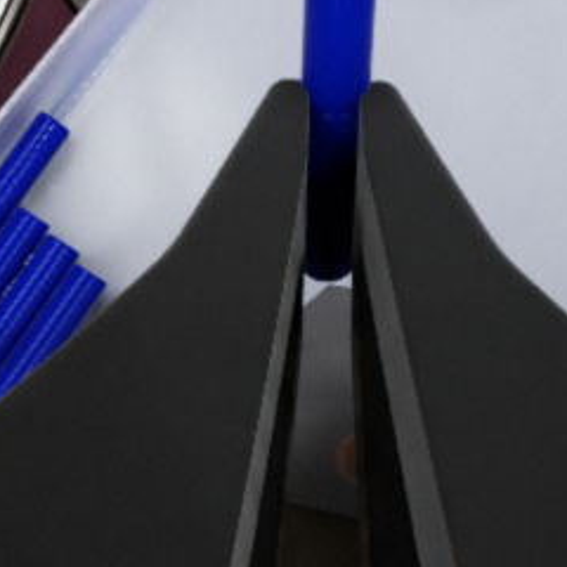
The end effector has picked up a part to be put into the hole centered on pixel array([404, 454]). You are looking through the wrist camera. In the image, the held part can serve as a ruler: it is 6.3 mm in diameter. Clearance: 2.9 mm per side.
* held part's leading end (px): (326, 267)
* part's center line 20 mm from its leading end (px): (334, 110)
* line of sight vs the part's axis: 46.6°
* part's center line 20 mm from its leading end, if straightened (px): (314, 81)
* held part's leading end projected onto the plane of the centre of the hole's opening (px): (337, 422)
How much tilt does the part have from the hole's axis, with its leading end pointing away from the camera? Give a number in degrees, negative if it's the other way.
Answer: 18.1
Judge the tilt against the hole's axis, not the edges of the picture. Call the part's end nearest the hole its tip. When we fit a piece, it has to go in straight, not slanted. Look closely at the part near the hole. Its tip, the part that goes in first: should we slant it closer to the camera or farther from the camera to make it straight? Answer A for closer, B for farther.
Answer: A
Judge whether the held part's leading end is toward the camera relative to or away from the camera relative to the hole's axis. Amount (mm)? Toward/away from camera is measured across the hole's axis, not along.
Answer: away, 7.1 mm
